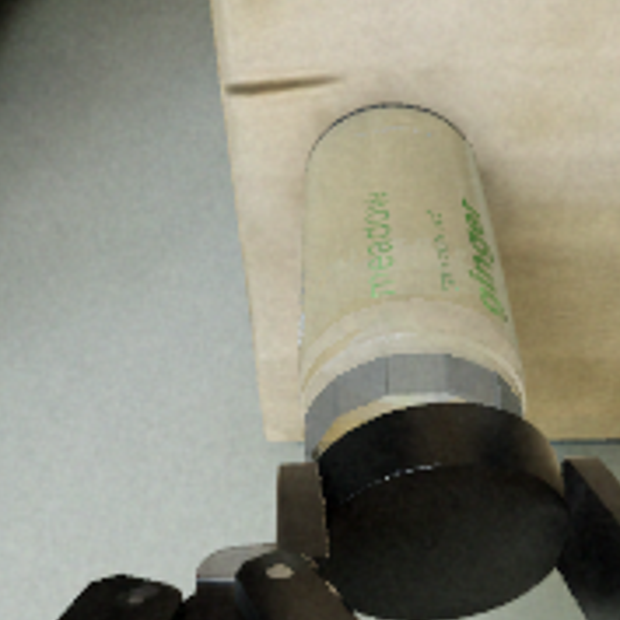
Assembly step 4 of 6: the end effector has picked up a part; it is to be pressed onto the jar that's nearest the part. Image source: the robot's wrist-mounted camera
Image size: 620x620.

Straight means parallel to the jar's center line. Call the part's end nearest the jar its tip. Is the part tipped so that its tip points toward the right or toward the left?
Its tip points toward the left.
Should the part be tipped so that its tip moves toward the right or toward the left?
Its tip should move toward the right.
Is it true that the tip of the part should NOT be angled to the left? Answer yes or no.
yes
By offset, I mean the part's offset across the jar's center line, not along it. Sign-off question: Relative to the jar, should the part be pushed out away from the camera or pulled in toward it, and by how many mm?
In toward the camera, 3.2 mm
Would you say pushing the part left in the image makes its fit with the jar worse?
No
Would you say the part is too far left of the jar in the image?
No
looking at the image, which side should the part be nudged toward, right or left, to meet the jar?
left
